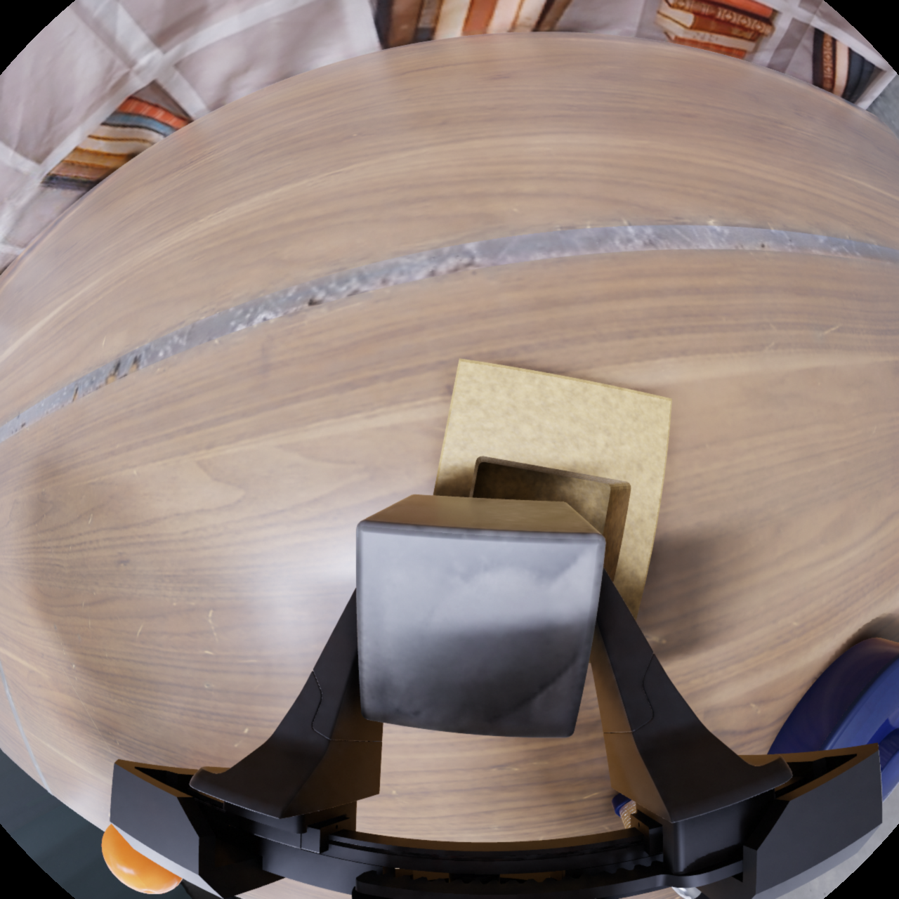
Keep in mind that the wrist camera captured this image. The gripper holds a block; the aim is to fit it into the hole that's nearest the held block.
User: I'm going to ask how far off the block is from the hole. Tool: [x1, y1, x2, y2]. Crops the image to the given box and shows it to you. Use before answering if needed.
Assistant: [200, 250, 750, 800]
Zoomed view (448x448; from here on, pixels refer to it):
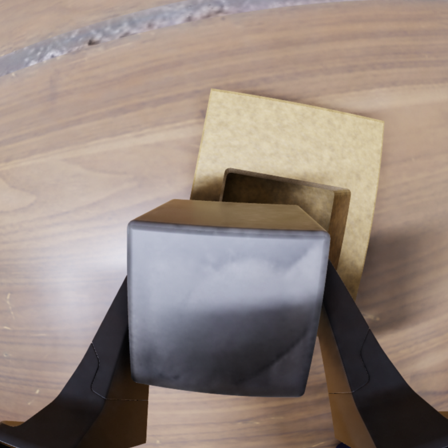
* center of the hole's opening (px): [278, 243]
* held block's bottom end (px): [231, 264]
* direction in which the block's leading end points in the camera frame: [0.13, -0.01, 0.99]
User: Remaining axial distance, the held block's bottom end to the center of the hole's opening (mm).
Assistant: Hard to tell from nearly end-on: about 0 to 11 mm. A look from the side would help.
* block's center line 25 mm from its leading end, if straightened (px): [230, 278]
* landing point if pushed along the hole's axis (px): [231, 262]
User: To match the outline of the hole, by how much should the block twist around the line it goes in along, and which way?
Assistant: Clockwise, 8°.
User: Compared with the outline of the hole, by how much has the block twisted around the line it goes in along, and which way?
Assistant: Anticlockwise, 8°.
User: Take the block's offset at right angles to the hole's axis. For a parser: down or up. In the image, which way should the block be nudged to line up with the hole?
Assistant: up
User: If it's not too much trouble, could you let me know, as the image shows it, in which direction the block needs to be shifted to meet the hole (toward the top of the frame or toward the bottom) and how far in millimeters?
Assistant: Toward the top of the frame, 8.1 mm
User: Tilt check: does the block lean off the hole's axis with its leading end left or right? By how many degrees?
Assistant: 2 degrees right
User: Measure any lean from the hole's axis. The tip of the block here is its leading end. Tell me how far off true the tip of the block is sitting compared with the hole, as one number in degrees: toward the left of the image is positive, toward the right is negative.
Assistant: -2°
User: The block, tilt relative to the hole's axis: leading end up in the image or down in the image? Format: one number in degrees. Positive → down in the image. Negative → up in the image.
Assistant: -7
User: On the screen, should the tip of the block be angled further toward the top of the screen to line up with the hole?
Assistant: No
